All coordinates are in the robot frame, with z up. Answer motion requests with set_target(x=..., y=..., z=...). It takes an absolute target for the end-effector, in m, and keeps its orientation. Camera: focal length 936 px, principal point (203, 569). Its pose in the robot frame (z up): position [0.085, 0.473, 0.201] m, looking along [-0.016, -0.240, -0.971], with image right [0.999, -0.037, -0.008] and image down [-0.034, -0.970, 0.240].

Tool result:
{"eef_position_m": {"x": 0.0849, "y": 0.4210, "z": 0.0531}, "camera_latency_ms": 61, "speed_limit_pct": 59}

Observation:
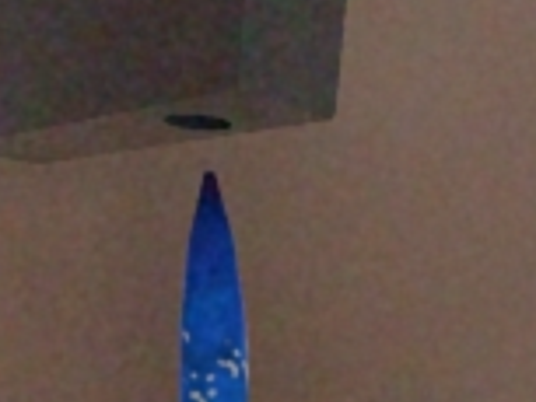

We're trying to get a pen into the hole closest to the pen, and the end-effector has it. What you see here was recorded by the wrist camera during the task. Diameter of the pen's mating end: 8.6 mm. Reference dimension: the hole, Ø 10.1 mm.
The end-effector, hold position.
set_target(x=0.0849, y=0.4210, z=0.0531)
